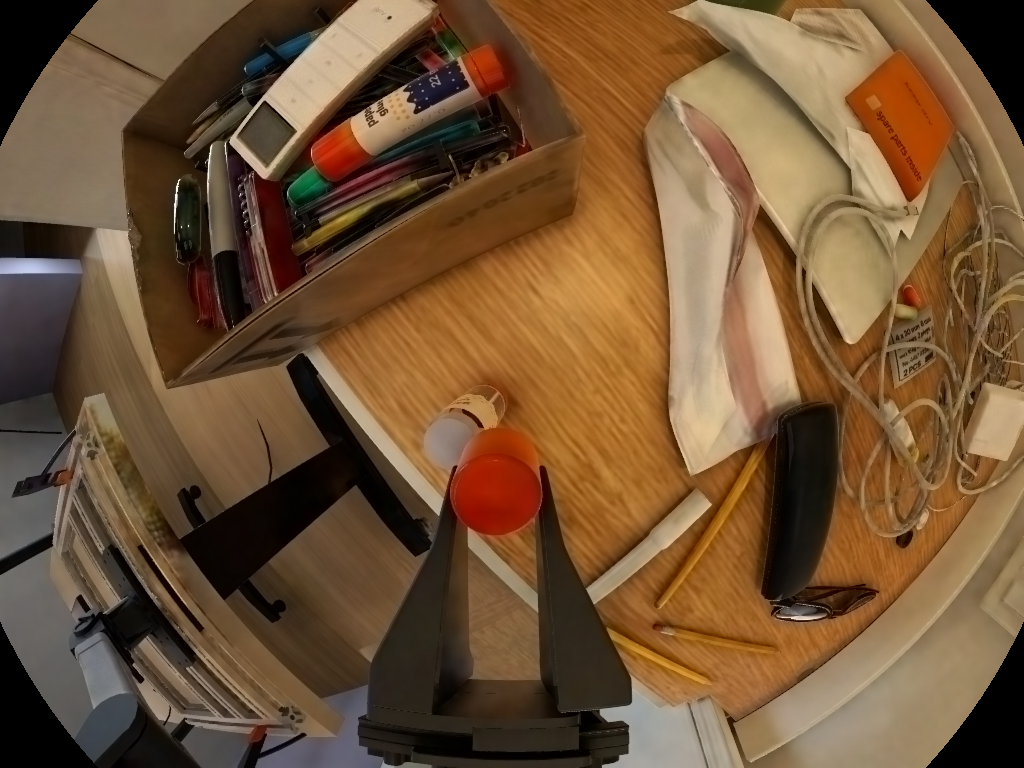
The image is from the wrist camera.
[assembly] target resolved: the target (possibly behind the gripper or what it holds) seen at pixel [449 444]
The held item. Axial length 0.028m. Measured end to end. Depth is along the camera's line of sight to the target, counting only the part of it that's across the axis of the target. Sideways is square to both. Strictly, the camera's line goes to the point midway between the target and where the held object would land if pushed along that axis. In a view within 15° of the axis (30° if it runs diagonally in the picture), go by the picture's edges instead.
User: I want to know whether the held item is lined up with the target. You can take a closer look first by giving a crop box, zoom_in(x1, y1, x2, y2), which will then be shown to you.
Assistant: zoom_in(320, 360, 600, 640)
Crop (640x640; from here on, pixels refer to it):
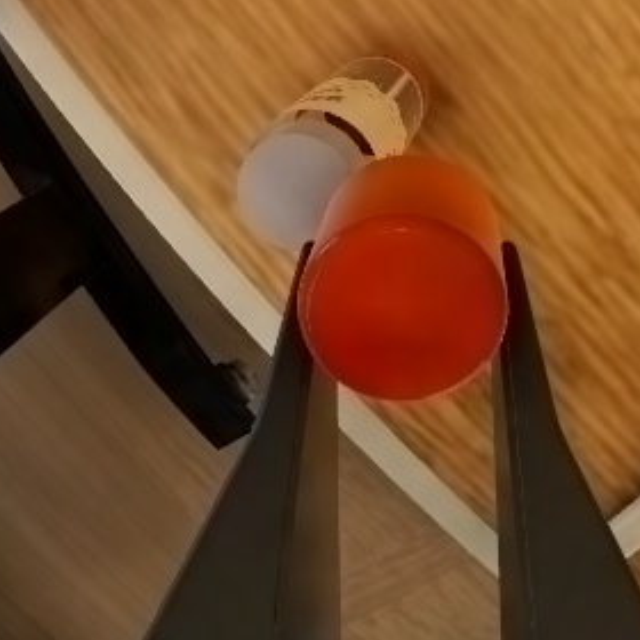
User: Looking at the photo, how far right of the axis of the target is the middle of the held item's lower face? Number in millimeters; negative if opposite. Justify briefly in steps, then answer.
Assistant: Leading end at (410,237), target at (296,193)
Gap along the axis ≈ 17.6 mm
Pushed straight on, it lands at (423,201)
Its miss has a component of 114.0 px right
Scale that way ≈ 5.8 px/mm
Offset = 114.0 / 5.8 = 19.7 mm
=> 19.7
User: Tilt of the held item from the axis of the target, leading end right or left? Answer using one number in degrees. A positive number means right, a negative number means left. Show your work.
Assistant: Leading end at (410,237)
20 mm back along its center line: (407,292)
If it were straight, that would be at (392,291)
The difference has a component of 13.7 px right
At about 7.6 px/mm, that's 13.7 / 7.6 = 1.8 mm
Its back end leans asin(1.8 / 20) = 5° that way, so its leading end points left
=> -5
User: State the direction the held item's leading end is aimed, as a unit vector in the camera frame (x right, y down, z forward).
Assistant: [-0.01, -0.17, 0.99]
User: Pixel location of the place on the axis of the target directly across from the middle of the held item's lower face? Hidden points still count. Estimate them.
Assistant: (269,228)
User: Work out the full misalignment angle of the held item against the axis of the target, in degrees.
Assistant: 6
